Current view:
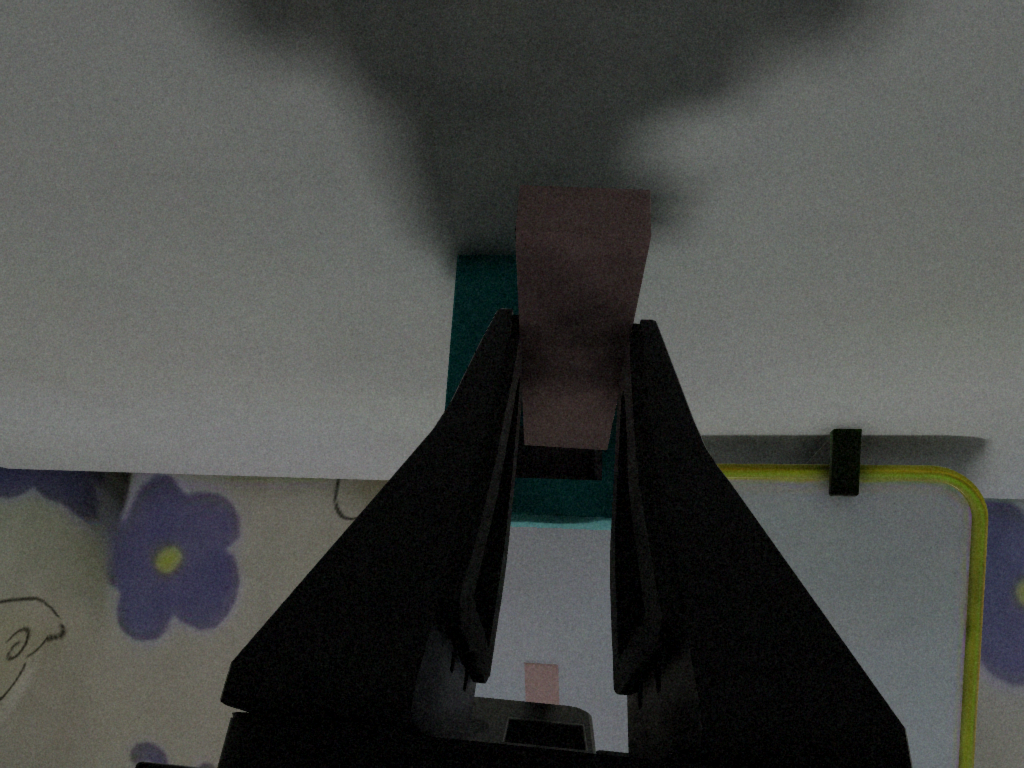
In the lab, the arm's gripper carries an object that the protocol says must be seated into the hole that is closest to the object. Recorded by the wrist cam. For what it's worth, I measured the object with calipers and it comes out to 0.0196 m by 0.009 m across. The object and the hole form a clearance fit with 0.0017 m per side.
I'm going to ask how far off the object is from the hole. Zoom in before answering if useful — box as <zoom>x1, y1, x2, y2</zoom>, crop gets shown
<zoom>440, 220, 730, 510</zoom>
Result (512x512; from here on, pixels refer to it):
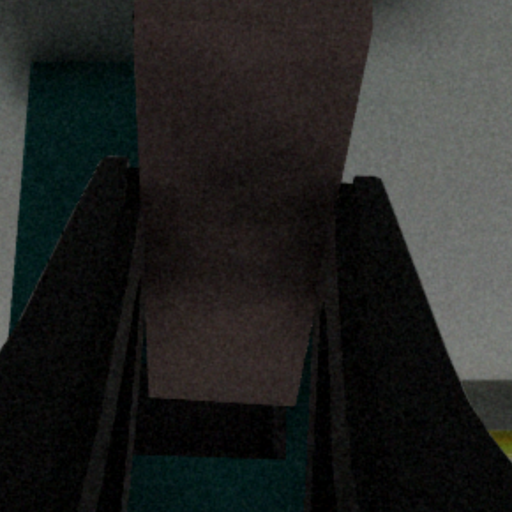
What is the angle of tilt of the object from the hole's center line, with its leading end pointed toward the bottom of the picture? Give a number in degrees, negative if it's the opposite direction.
10
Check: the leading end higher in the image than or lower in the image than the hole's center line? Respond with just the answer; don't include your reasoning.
higher
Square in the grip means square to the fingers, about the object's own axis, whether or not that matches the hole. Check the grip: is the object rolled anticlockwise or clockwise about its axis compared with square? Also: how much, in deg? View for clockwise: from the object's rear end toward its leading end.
anticlockwise, 1°
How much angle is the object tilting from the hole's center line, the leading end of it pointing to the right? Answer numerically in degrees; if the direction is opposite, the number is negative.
-2
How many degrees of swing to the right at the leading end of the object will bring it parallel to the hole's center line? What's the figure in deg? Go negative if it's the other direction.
2
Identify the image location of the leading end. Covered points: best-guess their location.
(223, 371)
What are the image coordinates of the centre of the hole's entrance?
(199, 410)
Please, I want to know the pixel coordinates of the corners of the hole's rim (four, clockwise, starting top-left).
(122, 367), (278, 371), (277, 455), (118, 449)
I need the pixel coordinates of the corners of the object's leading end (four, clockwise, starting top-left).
(153, 338), (296, 346), (295, 406), (148, 397)
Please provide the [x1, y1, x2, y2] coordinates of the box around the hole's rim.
[118, 367, 278, 455]
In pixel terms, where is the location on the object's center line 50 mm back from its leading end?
(239, 160)
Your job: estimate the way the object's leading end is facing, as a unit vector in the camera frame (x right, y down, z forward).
[0.03, 0.48, 0.87]
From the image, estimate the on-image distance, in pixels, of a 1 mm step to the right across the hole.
6.8
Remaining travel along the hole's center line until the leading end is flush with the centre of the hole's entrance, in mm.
Unclear when looking along the axis: roughly 0 to 18 mm. A look from the side would settle it.
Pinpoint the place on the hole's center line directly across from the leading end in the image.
(197, 386)
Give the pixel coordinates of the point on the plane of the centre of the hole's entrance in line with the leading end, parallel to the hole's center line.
(223, 397)
